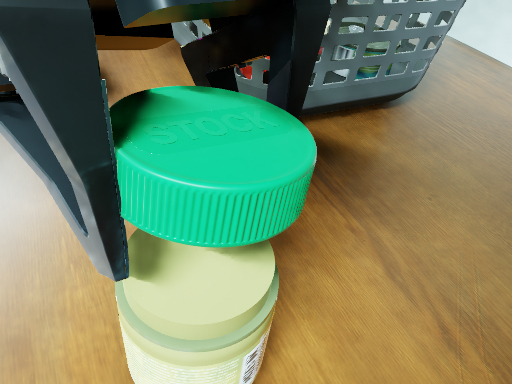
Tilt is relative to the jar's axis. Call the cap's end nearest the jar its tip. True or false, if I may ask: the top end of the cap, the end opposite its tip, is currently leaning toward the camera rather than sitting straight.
False
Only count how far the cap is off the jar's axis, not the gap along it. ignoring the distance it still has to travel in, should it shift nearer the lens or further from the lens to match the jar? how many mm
nearer the lens, 2.3 mm
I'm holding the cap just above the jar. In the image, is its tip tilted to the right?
No
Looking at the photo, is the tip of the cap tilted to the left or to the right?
To the left.
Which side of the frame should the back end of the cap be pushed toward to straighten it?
Left
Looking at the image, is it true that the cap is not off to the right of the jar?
No
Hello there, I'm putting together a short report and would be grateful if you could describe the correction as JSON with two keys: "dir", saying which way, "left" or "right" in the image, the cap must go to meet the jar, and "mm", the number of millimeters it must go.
{"dir": "left", "mm": 1.6}
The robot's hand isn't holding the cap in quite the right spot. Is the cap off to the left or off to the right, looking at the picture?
It's off to the right.
